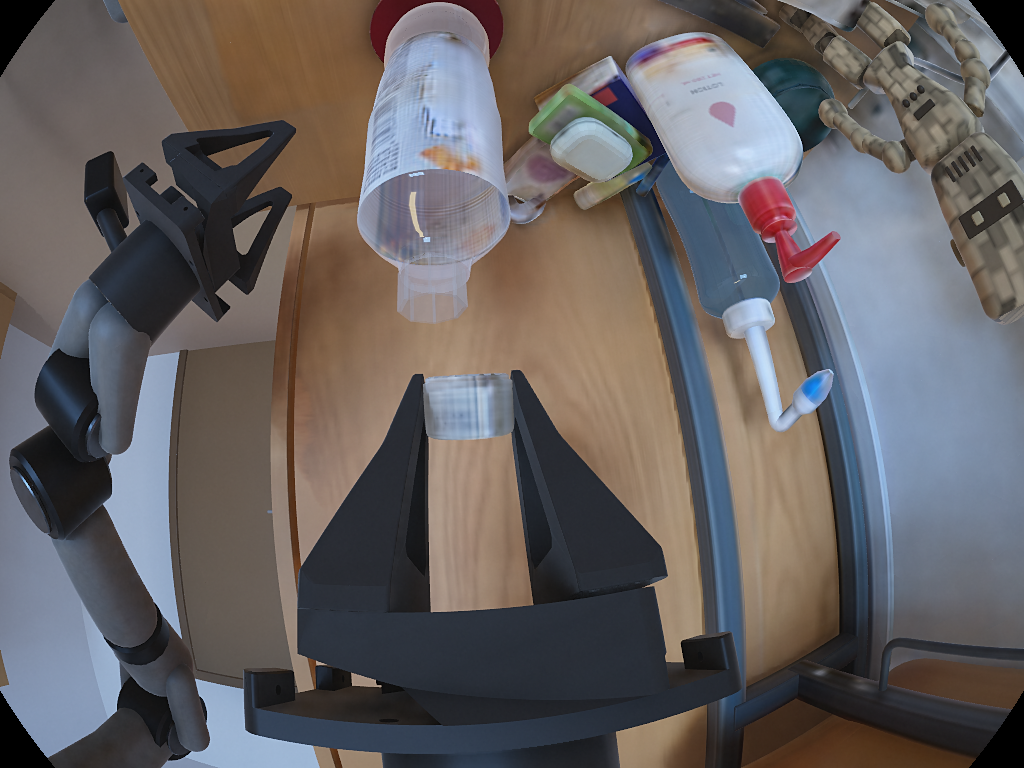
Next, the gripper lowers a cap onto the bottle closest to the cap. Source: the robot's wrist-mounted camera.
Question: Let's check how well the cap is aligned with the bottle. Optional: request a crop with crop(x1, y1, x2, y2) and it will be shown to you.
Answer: crop(340, 260, 590, 510)
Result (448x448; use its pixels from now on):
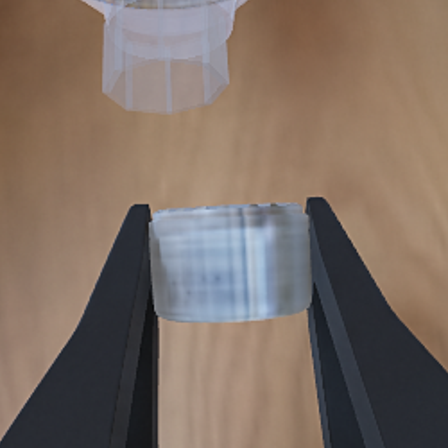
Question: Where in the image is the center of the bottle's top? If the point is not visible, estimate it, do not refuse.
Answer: (165, 87)
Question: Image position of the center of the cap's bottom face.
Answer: (227, 206)
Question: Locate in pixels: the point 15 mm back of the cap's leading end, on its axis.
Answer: (232, 289)
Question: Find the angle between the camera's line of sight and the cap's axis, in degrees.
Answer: 89 degrees
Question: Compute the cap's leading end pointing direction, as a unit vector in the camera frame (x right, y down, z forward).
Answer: [-0.05, -1.00, 0.00]
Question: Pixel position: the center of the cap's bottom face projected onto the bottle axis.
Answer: (170, 208)
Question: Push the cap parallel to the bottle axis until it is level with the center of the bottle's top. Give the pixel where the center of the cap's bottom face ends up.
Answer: (219, 88)
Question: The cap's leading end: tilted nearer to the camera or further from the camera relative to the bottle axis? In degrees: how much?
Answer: Nearer, 16 degrees
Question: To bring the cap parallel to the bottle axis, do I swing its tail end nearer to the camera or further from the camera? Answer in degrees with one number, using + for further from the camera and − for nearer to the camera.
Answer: -16
